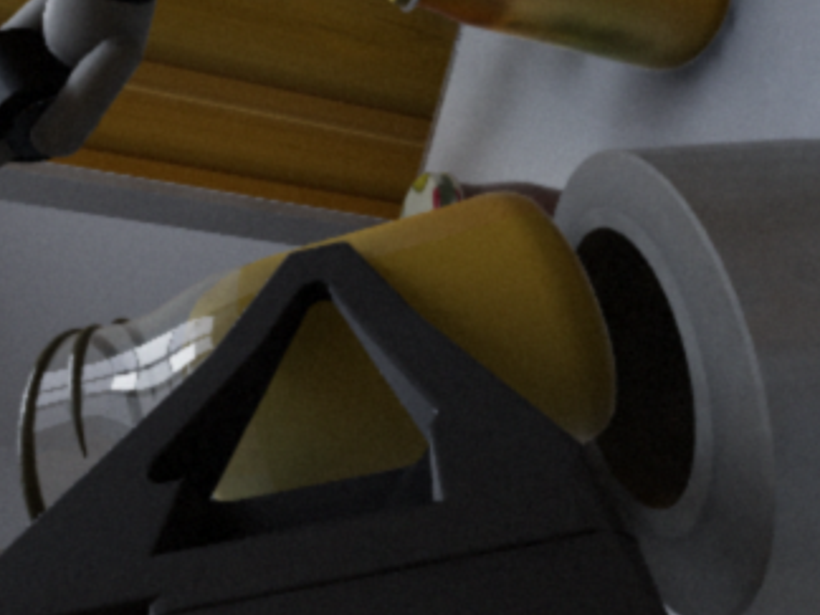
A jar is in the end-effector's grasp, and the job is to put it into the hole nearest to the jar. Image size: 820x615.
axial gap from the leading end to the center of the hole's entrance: 12 mm
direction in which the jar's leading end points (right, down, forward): [0.96, -0.27, 0.05]
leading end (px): [557, 302]

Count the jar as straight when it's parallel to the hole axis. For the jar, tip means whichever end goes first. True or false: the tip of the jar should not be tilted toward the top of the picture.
True

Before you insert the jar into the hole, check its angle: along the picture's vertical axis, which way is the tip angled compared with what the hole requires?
Up
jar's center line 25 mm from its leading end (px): [464, 329]
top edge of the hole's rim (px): [593, 229]
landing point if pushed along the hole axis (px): [602, 299]
